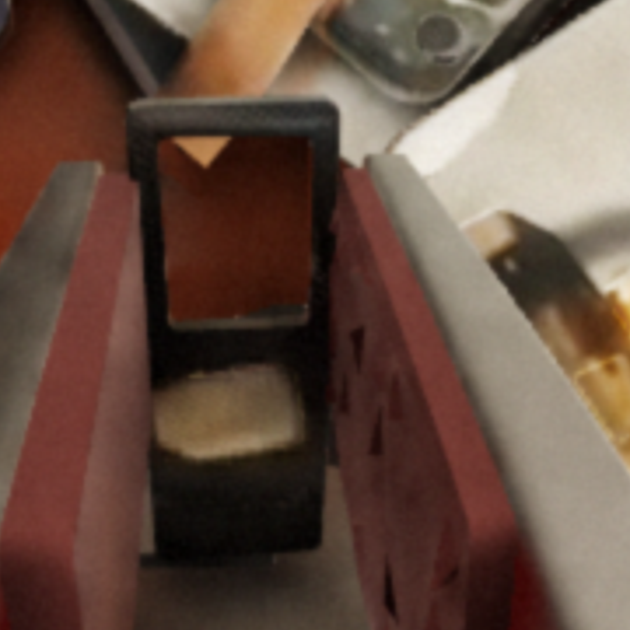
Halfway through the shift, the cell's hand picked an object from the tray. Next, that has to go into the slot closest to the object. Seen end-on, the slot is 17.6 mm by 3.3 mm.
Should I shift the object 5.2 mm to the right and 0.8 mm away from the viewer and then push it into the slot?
No. That move goes the wrong way. Swing the object's tail end 19 deg away from the viewer, pivoting on its leading end. Shift the object 5.2 mm to the left and 0.8 mm away from the viewer. Then slide it straight in.

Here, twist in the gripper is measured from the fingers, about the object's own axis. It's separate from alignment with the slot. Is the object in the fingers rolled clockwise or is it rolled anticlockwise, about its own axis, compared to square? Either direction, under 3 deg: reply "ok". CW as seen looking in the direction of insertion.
ok

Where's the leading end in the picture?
(238, 552)

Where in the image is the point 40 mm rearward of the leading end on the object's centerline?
(229, 158)

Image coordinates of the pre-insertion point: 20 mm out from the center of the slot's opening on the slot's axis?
(180, 363)

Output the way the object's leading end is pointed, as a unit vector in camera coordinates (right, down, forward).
[0.05, 0.88, 0.47]

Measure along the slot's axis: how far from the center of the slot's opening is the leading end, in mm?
1.1 mm

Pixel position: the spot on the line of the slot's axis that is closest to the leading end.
(184, 550)

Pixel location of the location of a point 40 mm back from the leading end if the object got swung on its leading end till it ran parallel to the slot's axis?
(234, 130)

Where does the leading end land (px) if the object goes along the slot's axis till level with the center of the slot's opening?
(238, 563)
